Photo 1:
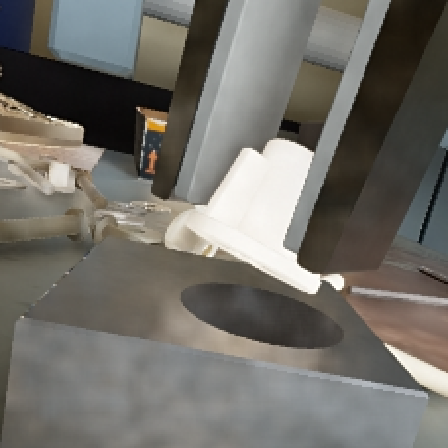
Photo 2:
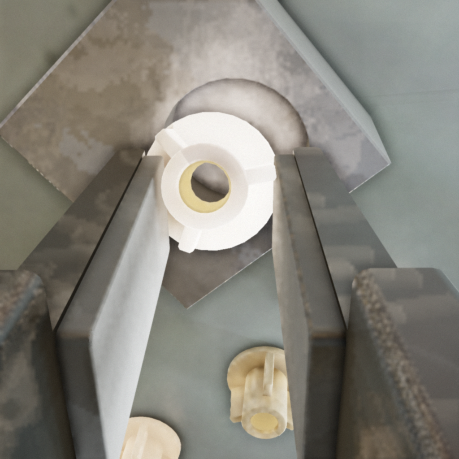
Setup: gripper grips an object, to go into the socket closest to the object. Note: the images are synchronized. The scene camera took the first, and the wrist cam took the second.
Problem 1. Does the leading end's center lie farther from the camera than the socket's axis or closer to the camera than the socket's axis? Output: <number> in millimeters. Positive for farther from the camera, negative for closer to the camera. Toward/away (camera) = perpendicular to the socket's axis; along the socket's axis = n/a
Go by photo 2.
3.3
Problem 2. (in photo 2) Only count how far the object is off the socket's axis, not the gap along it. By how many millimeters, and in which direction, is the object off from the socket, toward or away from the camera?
3.3 mm away from the camera
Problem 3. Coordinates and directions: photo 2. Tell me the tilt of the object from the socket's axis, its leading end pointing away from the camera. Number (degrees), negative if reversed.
21
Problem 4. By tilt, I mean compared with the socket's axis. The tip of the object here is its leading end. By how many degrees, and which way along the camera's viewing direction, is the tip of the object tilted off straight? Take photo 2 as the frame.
21° away from the camera
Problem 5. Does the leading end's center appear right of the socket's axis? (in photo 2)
no
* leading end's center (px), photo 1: (248, 260)
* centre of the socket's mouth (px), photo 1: (261, 311)
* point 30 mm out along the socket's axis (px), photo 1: (308, 127)
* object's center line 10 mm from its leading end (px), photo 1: (277, 205)
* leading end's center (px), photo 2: (211, 181)
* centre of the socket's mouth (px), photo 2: (234, 152)
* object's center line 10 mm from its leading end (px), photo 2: (208, 184)
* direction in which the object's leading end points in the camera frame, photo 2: [0.02, -0.13, 0.99]
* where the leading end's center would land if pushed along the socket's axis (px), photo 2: (216, 165)
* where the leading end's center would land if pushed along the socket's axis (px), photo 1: (237, 306)
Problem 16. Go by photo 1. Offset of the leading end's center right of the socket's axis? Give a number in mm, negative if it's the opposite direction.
-4.1
